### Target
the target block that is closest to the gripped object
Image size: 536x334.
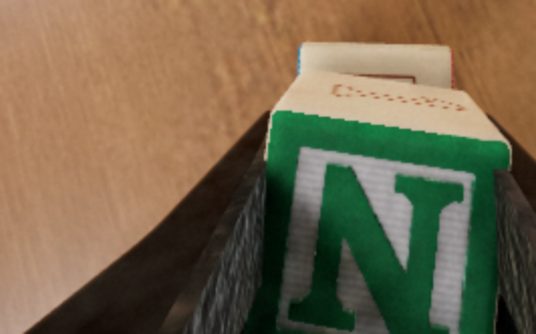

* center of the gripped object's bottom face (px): (374, 164)
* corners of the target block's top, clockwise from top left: (297, 42), (453, 45), (458, 217), (290, 209)
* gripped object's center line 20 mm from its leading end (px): (375, 214)
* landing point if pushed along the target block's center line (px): (374, 159)
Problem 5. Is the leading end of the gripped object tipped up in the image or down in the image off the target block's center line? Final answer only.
up
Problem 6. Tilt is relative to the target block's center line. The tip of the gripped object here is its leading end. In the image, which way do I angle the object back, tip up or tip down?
Tip down
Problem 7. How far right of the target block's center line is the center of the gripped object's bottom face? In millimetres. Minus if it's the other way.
-0.1
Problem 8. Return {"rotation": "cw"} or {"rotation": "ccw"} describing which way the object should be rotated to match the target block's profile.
{"rotation": "ccw"}
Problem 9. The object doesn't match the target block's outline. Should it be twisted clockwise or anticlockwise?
anticlockwise
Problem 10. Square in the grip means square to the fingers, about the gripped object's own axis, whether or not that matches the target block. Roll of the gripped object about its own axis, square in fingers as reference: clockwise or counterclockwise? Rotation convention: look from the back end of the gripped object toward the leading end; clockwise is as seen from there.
clockwise
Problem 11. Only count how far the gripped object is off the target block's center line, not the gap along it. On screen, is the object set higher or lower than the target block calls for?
lower
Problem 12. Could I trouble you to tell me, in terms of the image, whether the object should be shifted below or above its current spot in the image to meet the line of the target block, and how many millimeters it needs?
Above, 5.8 mm
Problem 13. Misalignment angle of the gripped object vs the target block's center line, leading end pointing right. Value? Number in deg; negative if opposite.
0
